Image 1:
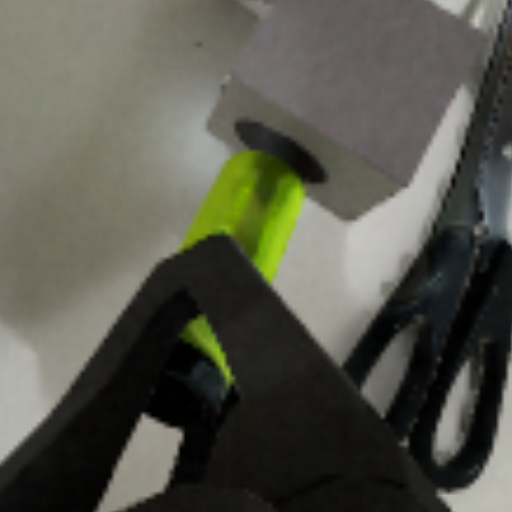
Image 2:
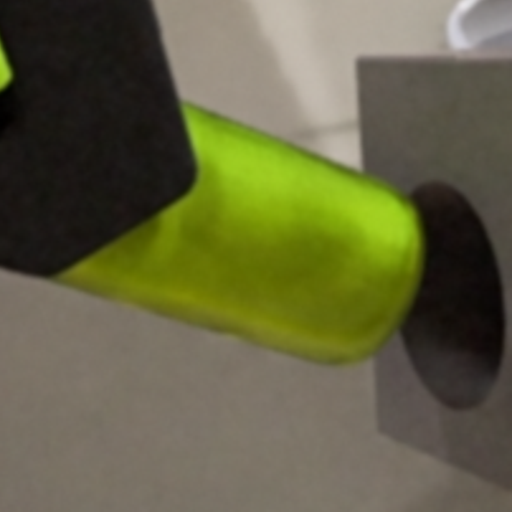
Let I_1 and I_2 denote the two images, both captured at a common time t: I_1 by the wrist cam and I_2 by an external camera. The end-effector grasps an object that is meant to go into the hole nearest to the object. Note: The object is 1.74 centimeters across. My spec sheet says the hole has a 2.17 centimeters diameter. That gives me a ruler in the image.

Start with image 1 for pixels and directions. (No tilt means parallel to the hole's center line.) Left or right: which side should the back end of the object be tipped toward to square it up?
Left
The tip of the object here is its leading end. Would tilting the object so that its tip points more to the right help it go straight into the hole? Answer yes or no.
yes
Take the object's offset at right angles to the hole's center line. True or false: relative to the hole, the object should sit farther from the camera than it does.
True
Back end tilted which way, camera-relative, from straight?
Toward the camera.
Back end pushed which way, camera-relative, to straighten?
Away from the camera.
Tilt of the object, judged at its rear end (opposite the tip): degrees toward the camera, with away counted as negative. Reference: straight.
24.9°
